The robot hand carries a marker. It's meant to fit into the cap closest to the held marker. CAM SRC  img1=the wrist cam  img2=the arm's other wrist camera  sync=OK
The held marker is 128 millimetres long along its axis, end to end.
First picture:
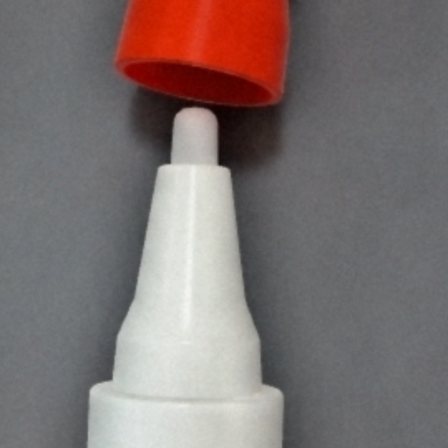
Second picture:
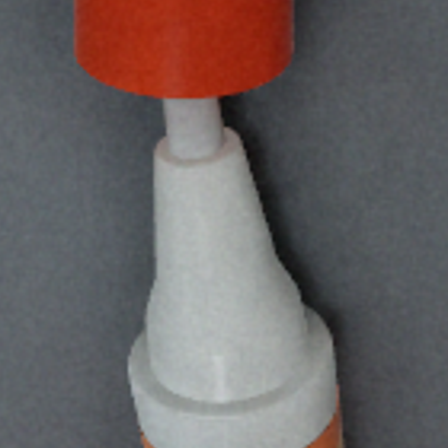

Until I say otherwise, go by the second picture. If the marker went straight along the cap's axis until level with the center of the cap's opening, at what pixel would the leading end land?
(187, 50)

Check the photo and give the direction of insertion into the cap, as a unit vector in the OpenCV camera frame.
[0.02, -0.83, -0.56]

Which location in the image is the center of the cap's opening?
(184, 48)

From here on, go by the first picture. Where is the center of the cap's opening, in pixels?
(198, 84)

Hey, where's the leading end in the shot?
(196, 109)

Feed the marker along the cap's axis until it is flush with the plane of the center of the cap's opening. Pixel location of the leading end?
(200, 84)

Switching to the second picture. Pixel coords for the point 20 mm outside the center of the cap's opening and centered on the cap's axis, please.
(183, 290)

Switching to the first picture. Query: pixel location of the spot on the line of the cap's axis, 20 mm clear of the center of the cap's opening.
(156, 317)

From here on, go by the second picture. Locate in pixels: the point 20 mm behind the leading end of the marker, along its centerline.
(223, 314)

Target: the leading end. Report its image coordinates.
(187, 79)

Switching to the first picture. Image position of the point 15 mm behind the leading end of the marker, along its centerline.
(190, 286)

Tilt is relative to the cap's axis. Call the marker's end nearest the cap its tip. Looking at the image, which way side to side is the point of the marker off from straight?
Left

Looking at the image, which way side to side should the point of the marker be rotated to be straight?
Right

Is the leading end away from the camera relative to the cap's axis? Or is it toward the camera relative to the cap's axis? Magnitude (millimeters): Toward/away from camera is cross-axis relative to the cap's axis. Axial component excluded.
0.2 mm toward

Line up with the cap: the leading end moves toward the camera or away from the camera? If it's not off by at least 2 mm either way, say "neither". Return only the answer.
neither

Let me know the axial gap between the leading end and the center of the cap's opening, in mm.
2.2
